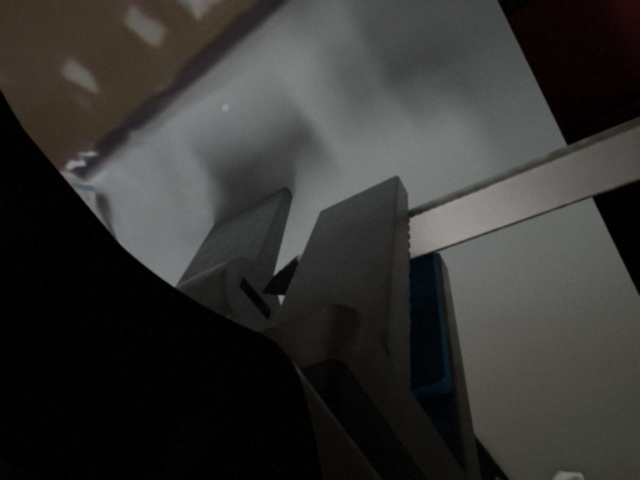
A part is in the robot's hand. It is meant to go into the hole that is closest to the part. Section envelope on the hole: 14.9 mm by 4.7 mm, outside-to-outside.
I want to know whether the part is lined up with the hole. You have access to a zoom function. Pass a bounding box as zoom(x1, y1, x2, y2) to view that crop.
zoom(200, 250, 300, 350)
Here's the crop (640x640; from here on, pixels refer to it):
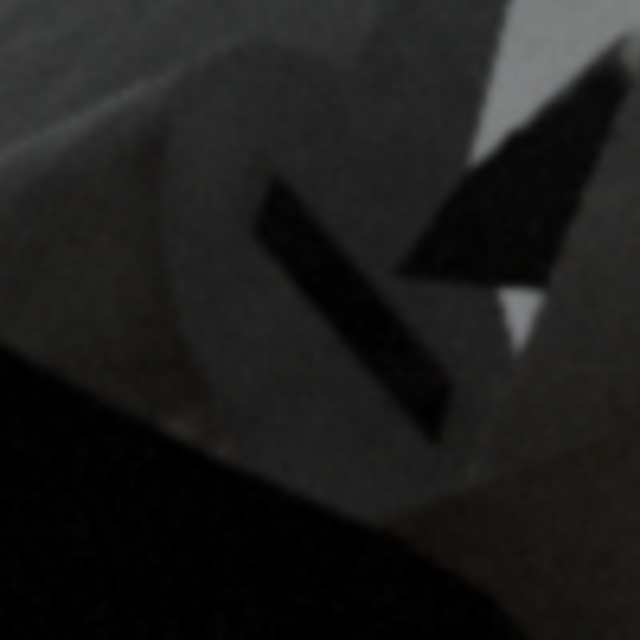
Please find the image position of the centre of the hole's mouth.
(356, 311)
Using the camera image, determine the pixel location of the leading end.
(391, 276)
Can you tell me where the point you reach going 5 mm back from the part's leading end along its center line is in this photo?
(476, 243)
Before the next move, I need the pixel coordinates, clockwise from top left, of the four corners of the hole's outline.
(274, 171), (454, 383), (436, 448), (251, 233)
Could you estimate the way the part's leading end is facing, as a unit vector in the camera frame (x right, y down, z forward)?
[-0.83, 0.35, 0.43]
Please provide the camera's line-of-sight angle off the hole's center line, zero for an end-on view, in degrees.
59
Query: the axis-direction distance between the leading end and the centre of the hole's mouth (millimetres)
4.6
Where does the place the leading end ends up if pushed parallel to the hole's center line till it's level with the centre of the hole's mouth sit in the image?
(313, 311)
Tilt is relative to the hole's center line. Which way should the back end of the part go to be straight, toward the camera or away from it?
Away from the camera, by 4°.
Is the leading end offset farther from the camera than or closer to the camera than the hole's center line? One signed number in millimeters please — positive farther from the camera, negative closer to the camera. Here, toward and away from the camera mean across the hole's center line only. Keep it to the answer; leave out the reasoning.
-3.6
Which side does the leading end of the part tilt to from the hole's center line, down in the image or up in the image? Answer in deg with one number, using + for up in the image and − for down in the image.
3
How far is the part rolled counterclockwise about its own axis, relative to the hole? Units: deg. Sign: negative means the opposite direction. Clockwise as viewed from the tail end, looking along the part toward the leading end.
-6
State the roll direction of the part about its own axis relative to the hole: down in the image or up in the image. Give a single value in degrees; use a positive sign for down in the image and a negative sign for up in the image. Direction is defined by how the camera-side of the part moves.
-6
